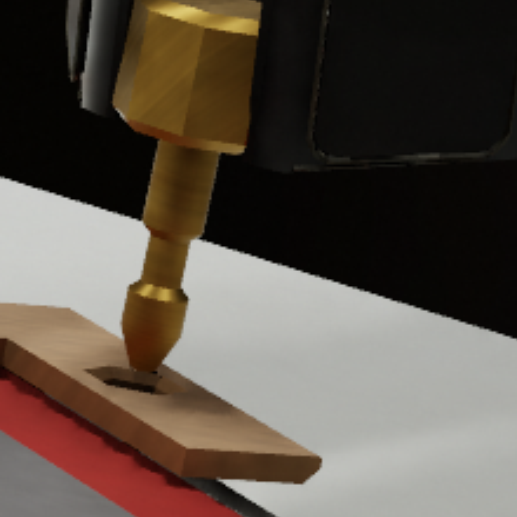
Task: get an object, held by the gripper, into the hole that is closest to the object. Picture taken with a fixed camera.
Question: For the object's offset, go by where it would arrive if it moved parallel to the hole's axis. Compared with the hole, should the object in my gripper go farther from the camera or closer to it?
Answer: It should go farther from the camera.
